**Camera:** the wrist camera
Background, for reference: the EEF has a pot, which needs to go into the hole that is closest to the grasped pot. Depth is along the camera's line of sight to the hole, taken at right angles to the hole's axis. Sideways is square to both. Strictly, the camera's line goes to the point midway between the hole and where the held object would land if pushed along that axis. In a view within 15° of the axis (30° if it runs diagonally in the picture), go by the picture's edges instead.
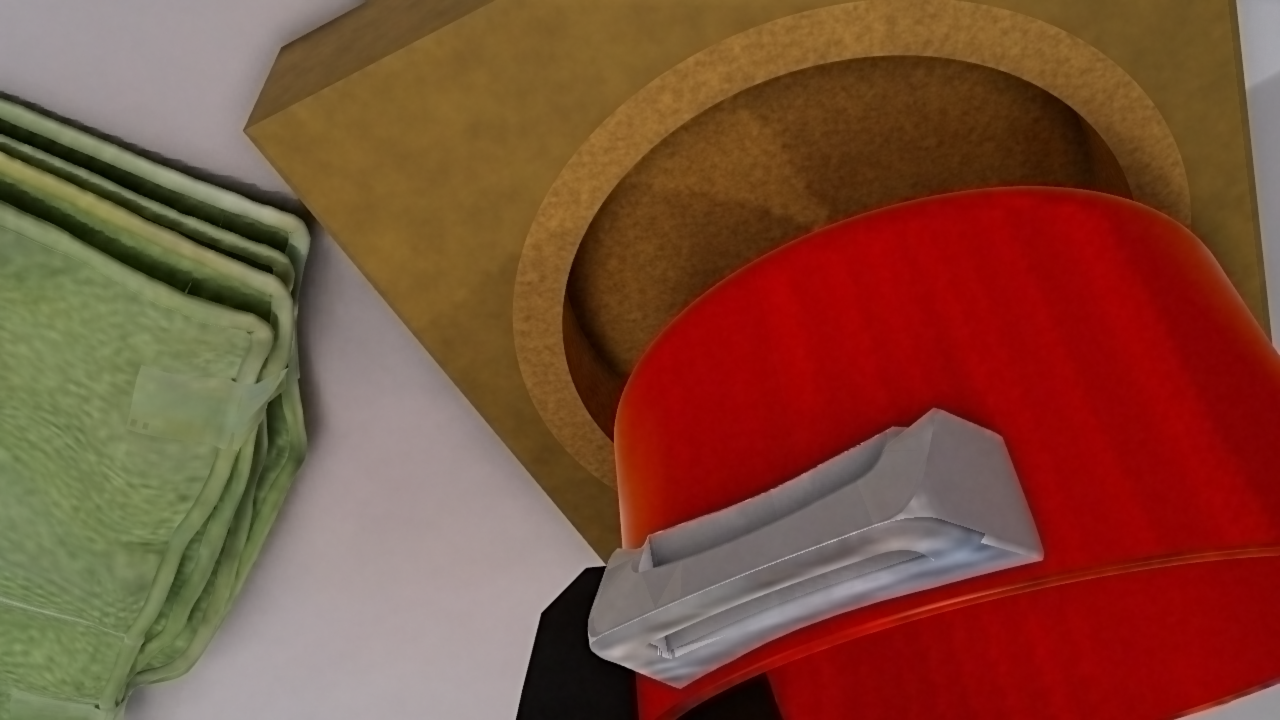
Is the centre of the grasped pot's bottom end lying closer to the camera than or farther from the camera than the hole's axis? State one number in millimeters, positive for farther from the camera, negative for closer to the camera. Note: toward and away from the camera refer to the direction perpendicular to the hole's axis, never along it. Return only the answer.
-0.9

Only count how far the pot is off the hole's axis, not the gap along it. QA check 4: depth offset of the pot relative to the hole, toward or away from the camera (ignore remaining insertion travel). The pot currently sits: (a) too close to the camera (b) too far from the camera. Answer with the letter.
a

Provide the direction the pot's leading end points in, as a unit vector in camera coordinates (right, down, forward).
[-0.15, -0.84, 0.52]

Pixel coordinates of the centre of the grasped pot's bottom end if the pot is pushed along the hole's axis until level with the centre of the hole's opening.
(877, 307)

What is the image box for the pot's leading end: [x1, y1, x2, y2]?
[629, 177, 1177, 483]

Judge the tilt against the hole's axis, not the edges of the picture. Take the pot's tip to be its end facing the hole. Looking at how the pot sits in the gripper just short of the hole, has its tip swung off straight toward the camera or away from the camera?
Its tip has swung 18° toward the camera.

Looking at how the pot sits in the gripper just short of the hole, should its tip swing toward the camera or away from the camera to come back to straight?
Its tip should swing 18° away from the camera.

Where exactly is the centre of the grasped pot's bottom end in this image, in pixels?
(896, 361)

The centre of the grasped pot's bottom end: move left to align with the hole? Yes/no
Yes

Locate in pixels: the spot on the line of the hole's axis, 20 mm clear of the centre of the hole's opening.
(877, 416)

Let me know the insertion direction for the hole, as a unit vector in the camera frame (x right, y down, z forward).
[-0.06, -0.66, 0.75]

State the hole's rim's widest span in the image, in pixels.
589 px

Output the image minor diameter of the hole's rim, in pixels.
437 px

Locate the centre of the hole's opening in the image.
(847, 322)

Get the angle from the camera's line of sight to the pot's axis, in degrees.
62 deg
